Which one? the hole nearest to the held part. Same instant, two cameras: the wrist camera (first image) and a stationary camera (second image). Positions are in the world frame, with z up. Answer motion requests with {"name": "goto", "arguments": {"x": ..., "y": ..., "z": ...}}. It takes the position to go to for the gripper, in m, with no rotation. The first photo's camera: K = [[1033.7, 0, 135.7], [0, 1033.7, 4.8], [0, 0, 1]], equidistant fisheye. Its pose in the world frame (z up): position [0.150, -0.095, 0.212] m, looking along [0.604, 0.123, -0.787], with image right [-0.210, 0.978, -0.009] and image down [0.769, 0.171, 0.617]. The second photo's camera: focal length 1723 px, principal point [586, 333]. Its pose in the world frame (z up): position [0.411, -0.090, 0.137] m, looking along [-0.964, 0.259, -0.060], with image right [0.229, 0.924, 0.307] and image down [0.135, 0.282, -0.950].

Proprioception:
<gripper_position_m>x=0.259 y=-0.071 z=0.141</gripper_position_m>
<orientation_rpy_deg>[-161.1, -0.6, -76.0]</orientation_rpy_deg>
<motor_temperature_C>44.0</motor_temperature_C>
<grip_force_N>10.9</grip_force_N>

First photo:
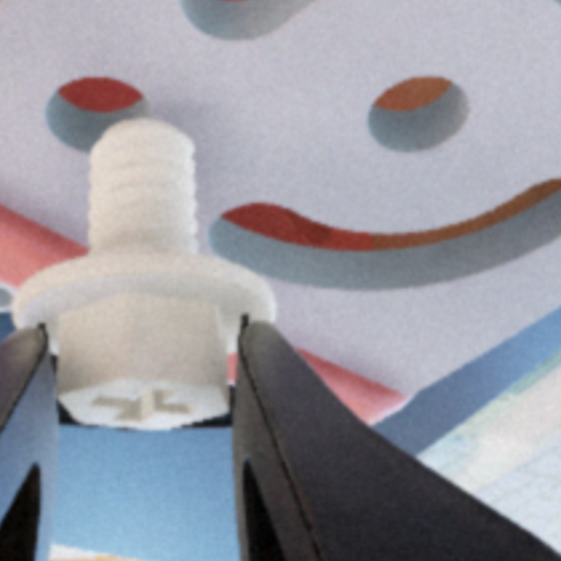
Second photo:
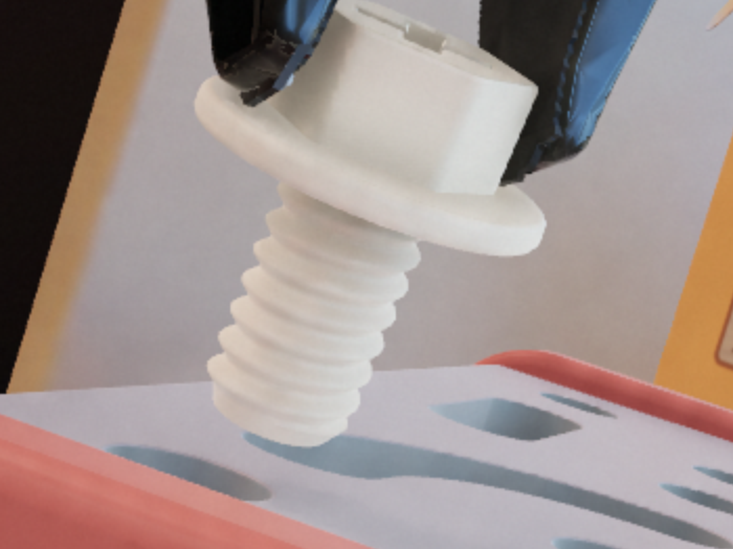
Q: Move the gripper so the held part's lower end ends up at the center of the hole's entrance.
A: {"name": "goto", "arguments": {"x": 0.262, "y": -0.077, "z": 0.135}}
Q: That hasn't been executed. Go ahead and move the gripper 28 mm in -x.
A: {"name": "goto", "arguments": {"x": 0.231, "y": -0.071, "z": 0.141}}
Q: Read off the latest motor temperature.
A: 44.0 C
